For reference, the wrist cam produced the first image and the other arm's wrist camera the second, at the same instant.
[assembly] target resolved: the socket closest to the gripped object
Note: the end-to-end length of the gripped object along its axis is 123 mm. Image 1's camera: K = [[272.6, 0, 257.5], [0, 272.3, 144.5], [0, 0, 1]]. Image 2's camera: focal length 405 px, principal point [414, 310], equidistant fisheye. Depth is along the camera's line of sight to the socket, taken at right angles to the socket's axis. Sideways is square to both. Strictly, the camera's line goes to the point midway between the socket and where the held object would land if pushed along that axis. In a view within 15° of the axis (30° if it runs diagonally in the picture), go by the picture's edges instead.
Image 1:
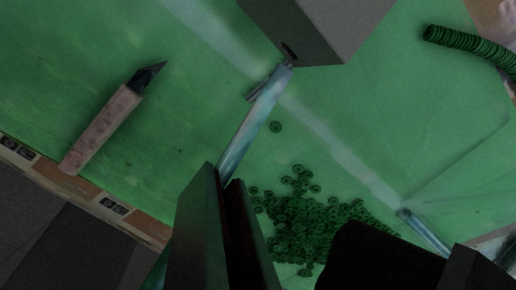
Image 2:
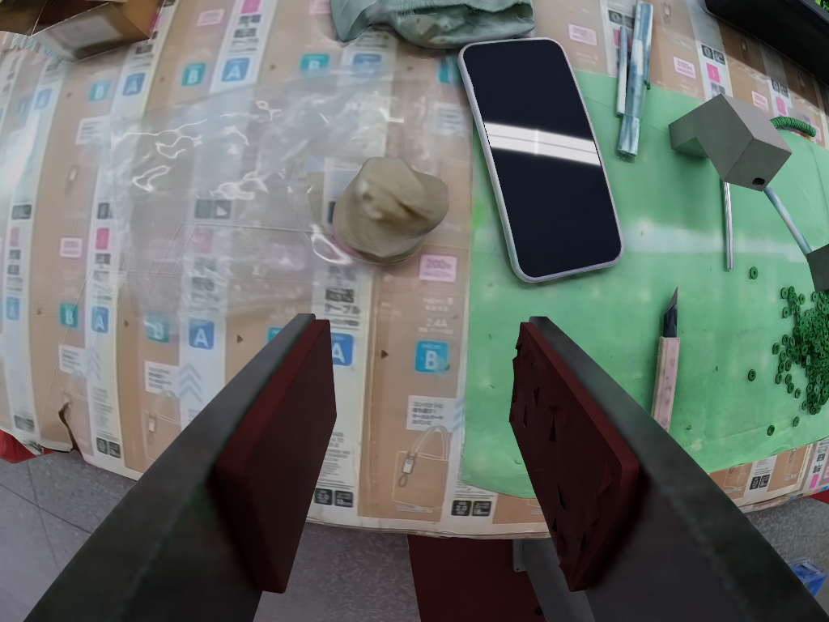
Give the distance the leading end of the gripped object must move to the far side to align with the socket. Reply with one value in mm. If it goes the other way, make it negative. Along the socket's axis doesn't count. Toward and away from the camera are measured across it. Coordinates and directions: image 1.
0

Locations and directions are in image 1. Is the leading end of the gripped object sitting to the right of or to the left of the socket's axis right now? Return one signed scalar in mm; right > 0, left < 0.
4

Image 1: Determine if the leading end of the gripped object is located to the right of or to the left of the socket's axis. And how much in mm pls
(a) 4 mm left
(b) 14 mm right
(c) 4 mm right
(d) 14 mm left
c

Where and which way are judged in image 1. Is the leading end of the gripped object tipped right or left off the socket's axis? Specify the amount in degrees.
left, 8 degrees

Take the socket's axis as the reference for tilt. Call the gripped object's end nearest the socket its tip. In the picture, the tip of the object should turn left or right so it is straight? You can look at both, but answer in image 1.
right
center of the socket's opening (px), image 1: [288, 51]
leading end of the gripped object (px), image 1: [286, 67]
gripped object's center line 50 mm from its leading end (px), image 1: [228, 162]
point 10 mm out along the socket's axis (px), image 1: [274, 68]
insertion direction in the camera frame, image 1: [0.63, -0.78, 0.06]
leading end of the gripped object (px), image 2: [767, 189]
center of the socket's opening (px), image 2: [758, 181]
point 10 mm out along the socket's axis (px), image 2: [765, 193]
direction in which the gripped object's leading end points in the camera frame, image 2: [-0.11, -0.86, 0.49]
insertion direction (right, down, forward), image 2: [0.01, -0.89, 0.46]
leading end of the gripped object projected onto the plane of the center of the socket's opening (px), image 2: [763, 181]
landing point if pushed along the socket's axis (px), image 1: [294, 57]
